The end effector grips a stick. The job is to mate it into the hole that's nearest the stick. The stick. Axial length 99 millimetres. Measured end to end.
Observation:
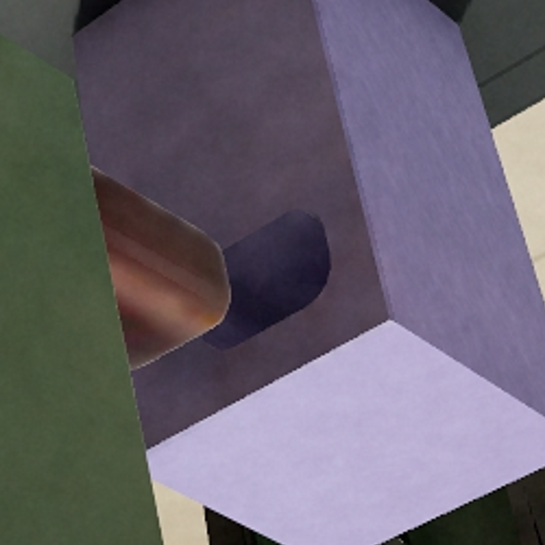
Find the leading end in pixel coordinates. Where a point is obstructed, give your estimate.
[180, 313]
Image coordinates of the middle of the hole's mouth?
[260, 279]
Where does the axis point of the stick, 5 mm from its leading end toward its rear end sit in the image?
[147, 295]
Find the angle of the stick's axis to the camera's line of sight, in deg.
46 degrees
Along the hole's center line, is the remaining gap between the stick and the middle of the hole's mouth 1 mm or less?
no
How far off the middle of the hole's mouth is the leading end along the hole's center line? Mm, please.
10 mm
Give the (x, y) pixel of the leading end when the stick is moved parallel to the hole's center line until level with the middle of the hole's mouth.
[247, 352]
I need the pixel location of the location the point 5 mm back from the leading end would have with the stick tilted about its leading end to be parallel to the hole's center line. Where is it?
[147, 294]
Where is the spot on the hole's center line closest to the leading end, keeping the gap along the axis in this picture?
[194, 238]
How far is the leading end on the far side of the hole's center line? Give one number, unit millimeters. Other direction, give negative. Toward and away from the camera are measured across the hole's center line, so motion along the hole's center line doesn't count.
-4
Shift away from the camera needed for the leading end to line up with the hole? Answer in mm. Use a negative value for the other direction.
4
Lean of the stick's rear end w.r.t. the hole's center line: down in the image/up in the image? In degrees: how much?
down, 1 degree
